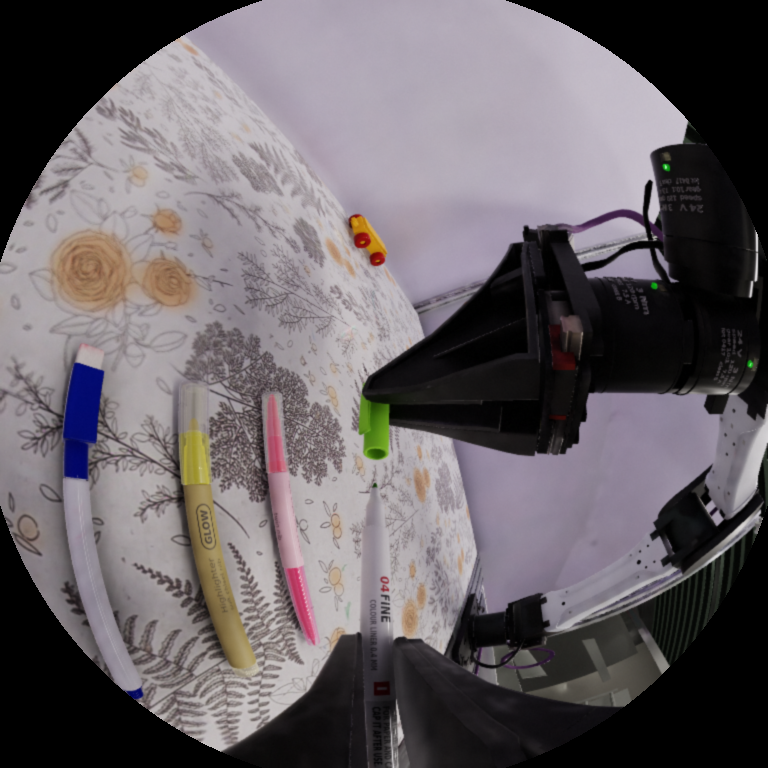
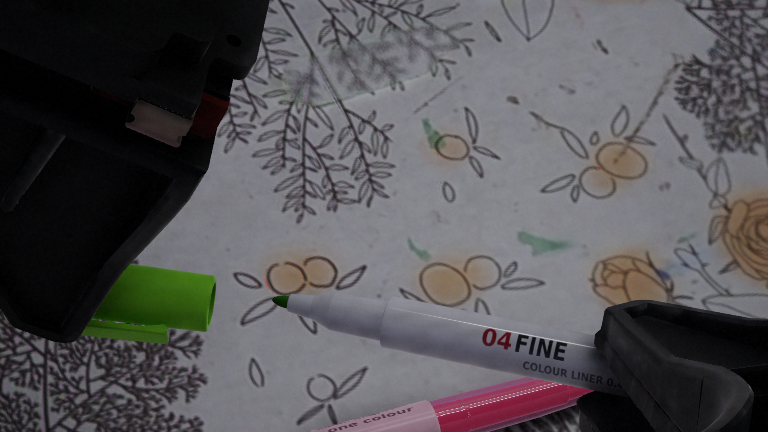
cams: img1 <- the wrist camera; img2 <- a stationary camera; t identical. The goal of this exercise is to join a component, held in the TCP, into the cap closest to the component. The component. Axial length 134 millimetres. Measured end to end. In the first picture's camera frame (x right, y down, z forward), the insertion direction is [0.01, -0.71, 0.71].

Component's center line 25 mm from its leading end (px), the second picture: (393, 323)

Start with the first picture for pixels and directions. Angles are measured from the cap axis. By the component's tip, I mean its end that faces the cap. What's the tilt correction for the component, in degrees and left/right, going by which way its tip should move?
2° right

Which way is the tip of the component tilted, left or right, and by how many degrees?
Left, 2 degrees
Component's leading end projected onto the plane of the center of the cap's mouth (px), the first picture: (375, 460)
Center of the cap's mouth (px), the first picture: (375, 453)
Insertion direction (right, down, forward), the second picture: [-0.99, -0.13, 0.01]

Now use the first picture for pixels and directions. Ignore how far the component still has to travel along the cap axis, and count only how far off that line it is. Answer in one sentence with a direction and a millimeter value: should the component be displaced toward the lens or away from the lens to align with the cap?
It should be displaced 5.9 mm toward the lens.

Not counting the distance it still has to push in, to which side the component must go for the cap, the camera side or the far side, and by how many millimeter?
To the camera side, 5.9 mm.
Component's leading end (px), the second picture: (272, 299)
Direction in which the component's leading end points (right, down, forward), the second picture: [-0.96, -0.18, 0.22]

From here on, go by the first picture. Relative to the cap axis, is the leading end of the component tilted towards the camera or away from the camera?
Away
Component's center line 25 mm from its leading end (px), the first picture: (375, 534)
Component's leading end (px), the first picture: (374, 482)
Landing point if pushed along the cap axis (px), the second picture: (215, 291)
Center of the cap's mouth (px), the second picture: (211, 303)
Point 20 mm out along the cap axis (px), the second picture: (313, 317)
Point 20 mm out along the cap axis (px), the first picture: (374, 496)
